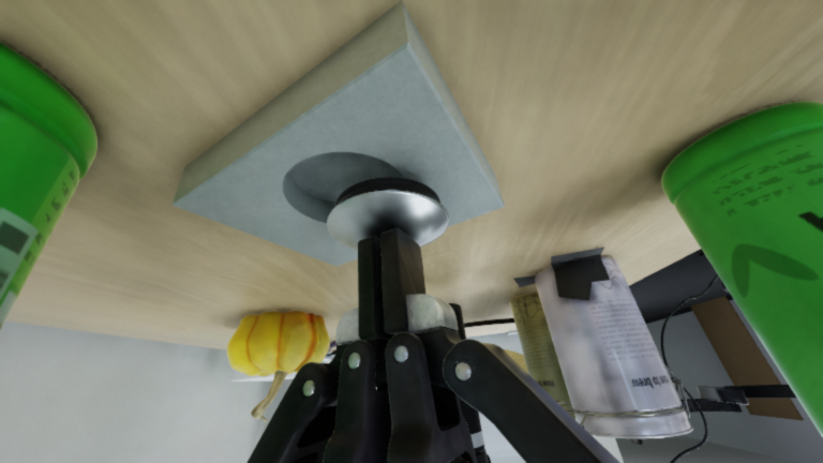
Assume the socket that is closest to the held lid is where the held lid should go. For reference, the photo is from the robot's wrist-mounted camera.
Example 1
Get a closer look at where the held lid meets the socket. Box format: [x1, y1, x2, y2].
[110, 0, 510, 400]
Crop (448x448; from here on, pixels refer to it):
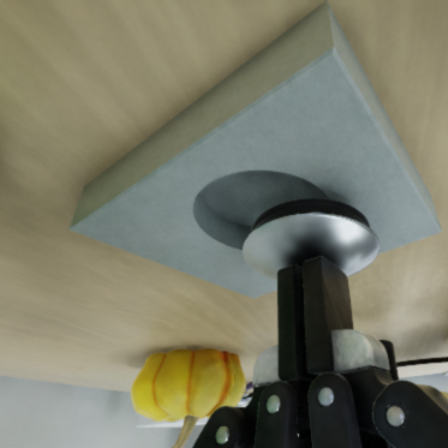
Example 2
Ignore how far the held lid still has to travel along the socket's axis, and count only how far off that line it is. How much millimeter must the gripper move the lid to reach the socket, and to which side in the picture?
17.3 mm to the left
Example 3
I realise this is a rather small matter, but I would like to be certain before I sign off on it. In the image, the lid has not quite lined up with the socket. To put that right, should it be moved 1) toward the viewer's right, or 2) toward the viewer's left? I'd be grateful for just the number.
2
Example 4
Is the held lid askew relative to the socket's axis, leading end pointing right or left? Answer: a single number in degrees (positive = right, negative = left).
1
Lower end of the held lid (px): (311, 236)
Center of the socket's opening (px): (266, 219)
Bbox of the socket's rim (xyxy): [193, 170, 334, 252]
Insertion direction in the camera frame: [-0.10, -0.88, 0.47]
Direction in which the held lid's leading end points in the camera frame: [-0.08, -0.87, 0.48]
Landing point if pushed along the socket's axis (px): (310, 216)
